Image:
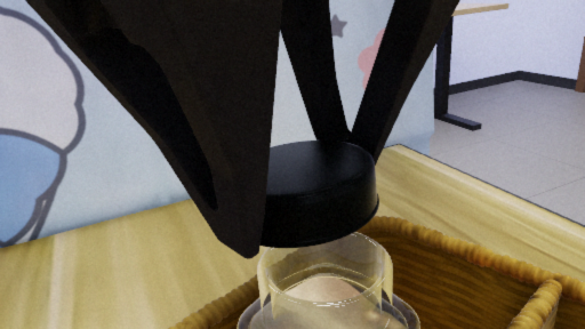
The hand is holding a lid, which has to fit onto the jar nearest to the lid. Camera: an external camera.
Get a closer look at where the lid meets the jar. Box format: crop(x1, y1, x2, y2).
crop(160, 29, 460, 329)
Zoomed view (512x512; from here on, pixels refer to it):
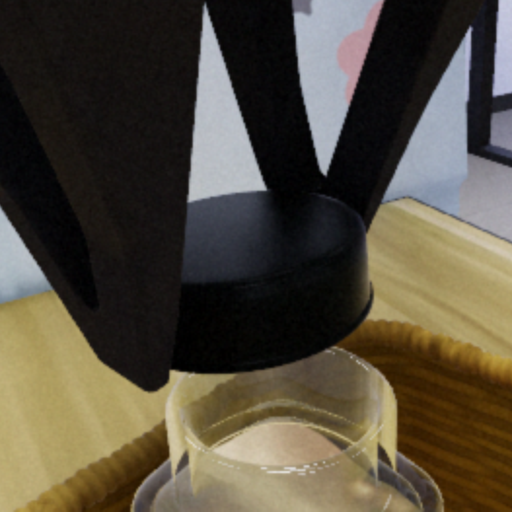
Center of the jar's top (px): [278, 395]
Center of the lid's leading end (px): [243, 304]
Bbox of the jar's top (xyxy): [165, 336, 395, 474]
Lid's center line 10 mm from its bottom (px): [235, 250]
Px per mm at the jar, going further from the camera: 3.6
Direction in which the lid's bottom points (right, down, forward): [0.14, 0.92, 0.36]
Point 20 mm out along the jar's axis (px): [271, 286]
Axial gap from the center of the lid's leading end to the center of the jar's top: 1.20 cm
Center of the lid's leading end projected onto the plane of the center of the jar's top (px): [248, 364]
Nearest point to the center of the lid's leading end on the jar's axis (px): [274, 332]
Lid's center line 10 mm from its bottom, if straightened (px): [239, 250]
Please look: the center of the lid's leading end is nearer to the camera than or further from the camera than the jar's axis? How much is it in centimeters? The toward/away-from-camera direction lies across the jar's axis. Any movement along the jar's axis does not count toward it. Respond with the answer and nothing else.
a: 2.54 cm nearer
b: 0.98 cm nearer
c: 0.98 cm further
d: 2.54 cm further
c
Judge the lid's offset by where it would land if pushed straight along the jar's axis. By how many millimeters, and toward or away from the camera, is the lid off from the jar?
9.8 mm away from the camera.
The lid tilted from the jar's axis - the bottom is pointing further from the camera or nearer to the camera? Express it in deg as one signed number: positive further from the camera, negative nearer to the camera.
-1.3
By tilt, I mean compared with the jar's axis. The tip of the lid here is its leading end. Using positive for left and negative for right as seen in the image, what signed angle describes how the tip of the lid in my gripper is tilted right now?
-3.6°
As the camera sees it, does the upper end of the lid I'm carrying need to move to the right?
Yes
